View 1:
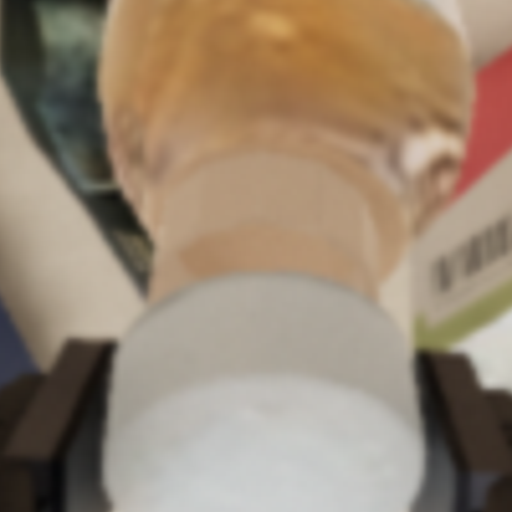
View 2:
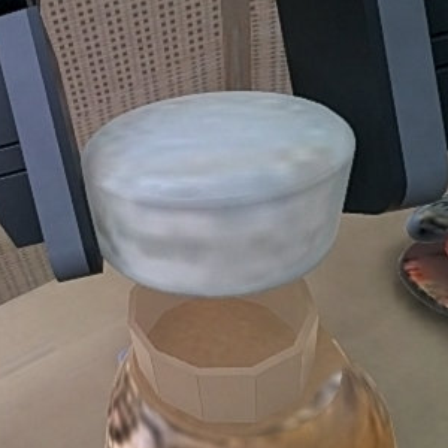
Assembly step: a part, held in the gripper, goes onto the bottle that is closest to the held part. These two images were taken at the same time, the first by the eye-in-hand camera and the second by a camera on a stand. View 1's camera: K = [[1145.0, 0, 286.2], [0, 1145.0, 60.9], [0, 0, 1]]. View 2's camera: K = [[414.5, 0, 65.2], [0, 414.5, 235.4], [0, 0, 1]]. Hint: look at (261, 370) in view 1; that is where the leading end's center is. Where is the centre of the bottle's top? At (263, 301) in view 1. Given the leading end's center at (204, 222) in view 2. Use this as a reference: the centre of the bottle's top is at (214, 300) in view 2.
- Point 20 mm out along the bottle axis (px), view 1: (254, 417)
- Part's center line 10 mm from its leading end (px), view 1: (263, 435)
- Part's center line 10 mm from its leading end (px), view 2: (204, 171)
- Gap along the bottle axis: 15.3 mm
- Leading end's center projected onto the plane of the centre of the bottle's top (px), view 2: (211, 287)
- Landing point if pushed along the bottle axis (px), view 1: (268, 284)
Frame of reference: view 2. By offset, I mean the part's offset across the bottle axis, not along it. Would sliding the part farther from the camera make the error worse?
Yes
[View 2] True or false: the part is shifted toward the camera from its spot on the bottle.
False
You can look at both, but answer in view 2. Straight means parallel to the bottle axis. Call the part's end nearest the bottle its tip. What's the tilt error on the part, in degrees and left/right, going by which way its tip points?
5° left
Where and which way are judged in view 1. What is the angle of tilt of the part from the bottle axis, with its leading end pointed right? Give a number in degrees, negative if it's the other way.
-5
